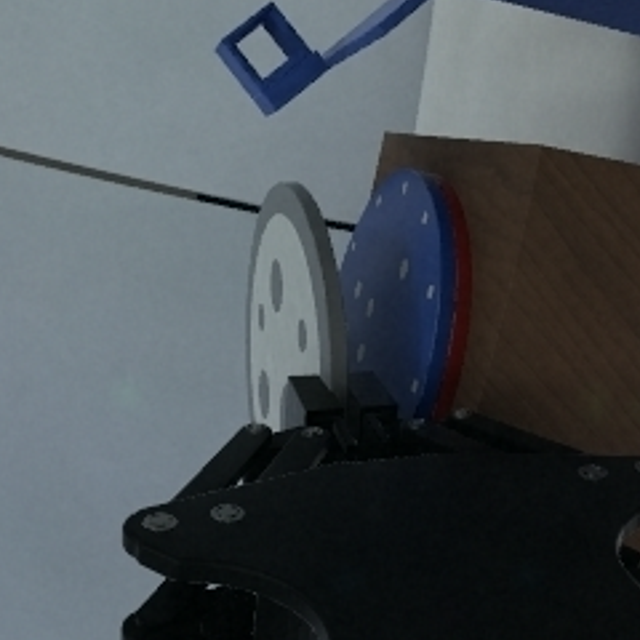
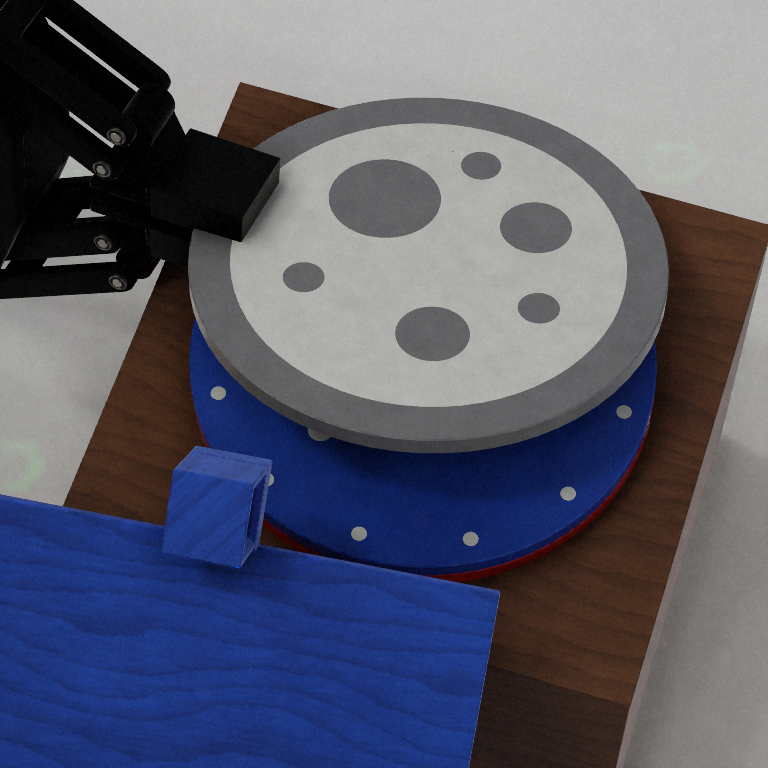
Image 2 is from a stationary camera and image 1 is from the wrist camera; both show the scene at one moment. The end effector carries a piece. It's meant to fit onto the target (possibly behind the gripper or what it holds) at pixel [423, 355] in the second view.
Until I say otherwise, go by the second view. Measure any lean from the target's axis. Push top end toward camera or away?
toward
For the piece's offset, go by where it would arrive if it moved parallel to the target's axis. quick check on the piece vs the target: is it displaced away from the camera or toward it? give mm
away from the camera, 8 mm
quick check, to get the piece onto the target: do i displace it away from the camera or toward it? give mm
toward the camera, 8 mm
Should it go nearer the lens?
Yes
